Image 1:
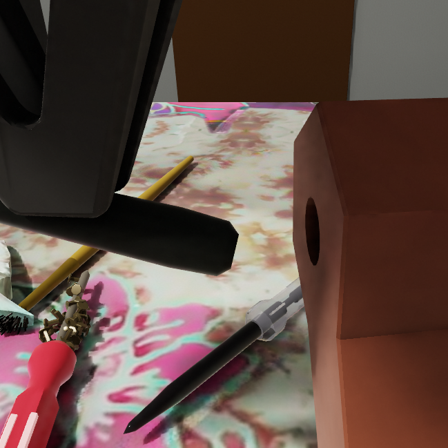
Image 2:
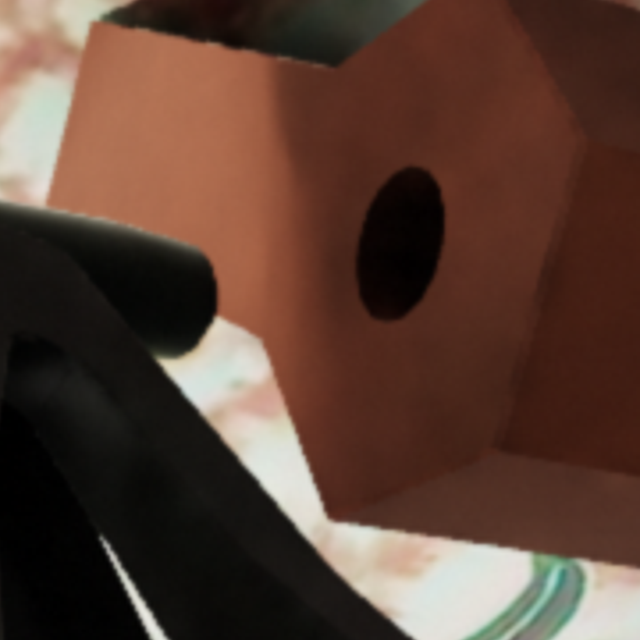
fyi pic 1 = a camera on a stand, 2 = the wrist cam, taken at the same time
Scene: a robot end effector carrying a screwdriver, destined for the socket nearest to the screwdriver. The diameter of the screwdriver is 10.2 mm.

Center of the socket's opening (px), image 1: (312,231)
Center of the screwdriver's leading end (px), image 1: (234,251)
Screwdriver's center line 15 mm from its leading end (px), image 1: (146,230)
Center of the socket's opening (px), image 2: (399,244)
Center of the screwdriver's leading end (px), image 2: (192,304)
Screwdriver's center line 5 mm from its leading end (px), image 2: (147,295)
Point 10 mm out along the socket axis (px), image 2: (294,219)
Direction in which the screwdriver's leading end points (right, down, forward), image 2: [0.68, 0.13, 0.72]
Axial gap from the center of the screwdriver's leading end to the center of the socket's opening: 15.3 mm
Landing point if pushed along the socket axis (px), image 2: (352,337)
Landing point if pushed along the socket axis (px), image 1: (323,245)
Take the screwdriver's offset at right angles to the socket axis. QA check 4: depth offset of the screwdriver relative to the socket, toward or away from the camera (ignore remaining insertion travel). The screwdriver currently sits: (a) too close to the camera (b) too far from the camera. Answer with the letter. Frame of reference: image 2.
b
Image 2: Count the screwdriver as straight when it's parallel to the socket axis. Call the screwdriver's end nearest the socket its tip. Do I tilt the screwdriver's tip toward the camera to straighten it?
Yes.
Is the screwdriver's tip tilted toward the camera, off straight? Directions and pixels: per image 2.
No.
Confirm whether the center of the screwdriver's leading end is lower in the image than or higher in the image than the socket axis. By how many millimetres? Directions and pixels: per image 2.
8.4 mm lower
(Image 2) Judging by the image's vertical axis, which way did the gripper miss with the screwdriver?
Down
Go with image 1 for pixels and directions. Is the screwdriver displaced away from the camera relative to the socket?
No
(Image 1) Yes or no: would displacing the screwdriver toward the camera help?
No
